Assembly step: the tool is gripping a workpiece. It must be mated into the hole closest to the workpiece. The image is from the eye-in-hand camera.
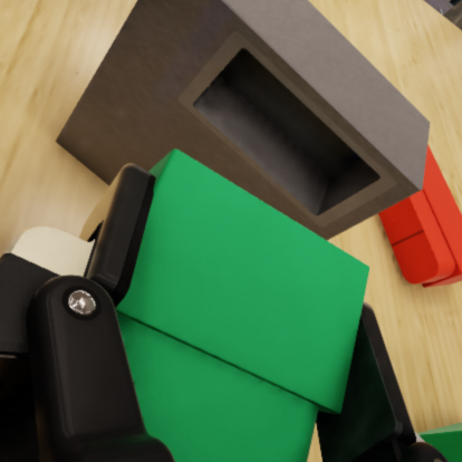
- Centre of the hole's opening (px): [283, 140]
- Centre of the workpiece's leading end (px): [249, 225]
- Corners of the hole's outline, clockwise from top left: [243, 46], [382, 177], [316, 216], [191, 105]
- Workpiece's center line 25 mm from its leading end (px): [219, 311]
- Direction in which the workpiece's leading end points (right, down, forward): [0.32, -0.81, 0.49]
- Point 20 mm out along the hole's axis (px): [265, 173]
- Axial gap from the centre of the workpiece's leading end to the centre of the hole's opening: 45.9 mm
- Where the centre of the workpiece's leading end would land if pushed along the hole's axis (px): [294, 136]
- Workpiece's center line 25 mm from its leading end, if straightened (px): [213, 296]
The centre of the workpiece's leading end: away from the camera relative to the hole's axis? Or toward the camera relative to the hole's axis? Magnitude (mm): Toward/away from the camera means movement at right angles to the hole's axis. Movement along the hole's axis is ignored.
Toward, 3.5 mm
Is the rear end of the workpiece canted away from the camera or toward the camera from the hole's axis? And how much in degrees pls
Away, 17°
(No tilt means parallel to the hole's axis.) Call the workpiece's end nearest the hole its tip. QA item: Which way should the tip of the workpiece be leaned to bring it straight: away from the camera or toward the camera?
The tip should be leaned 17° away from the camera.
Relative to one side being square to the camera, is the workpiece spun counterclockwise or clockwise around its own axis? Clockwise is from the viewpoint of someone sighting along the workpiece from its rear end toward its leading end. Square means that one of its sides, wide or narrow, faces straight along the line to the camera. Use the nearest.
Clockwise
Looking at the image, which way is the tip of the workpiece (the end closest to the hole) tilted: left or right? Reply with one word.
left
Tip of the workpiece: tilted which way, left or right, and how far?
7° to the left
